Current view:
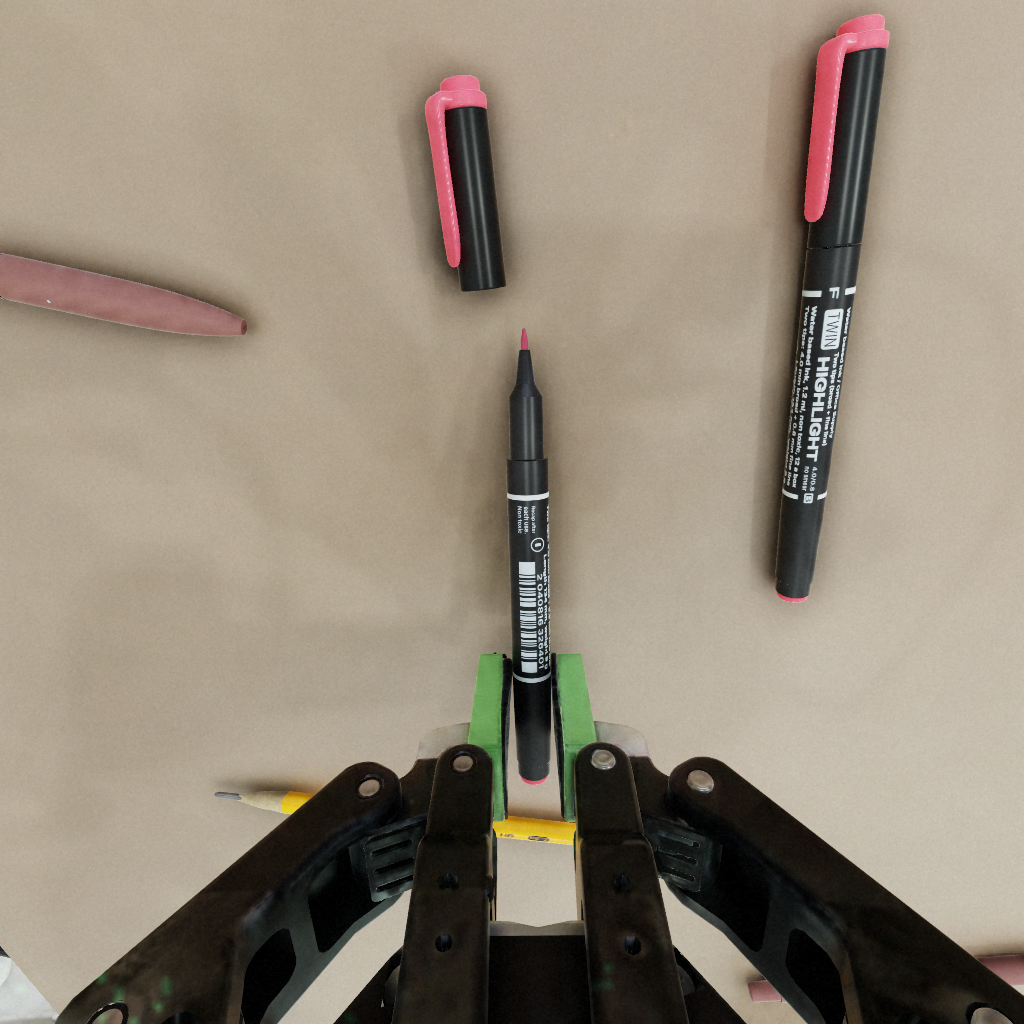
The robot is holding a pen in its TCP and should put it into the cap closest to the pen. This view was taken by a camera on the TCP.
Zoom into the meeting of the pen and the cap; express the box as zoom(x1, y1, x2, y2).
zoom(440, 230, 640, 430)
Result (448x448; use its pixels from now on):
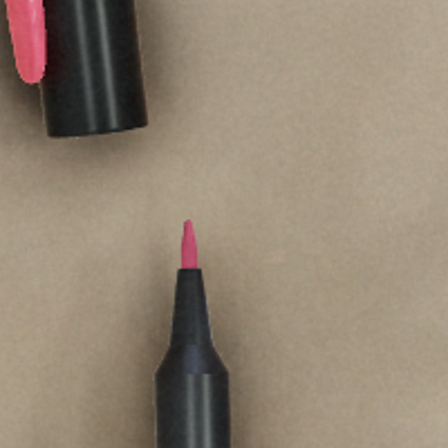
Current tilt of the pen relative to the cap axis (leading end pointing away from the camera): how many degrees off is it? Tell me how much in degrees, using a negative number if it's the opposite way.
11.9
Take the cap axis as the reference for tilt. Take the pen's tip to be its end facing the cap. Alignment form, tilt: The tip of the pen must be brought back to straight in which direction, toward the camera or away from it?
The tip must be brought back 11.9° toward the camera.
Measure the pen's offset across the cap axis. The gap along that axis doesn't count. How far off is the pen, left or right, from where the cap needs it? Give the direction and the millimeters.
8.6 mm right
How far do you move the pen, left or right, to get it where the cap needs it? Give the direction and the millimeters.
8.6 mm left
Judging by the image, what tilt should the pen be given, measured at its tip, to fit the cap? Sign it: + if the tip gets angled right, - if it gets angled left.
-4.5°
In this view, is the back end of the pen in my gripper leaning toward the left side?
Yes
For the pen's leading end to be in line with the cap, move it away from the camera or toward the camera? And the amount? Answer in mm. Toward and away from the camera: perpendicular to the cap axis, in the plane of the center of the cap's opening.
Hard to tell from this view: probably between 14.0 mm toward and 1.0 mm away. I'd look again from closer, or from another side.
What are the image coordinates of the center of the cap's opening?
(97, 131)
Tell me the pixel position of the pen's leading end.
(188, 219)
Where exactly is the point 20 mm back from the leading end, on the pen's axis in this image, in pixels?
(192, 407)
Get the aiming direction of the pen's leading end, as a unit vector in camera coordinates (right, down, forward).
[-0.03, -0.97, -0.23]
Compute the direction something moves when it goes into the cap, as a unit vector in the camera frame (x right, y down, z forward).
[-0.11, -0.90, -0.42]
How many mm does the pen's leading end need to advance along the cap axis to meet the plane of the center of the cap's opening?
9.9 mm
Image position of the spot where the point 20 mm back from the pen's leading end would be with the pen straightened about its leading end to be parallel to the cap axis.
(205, 400)
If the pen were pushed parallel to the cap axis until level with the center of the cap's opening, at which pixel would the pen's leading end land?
(179, 121)
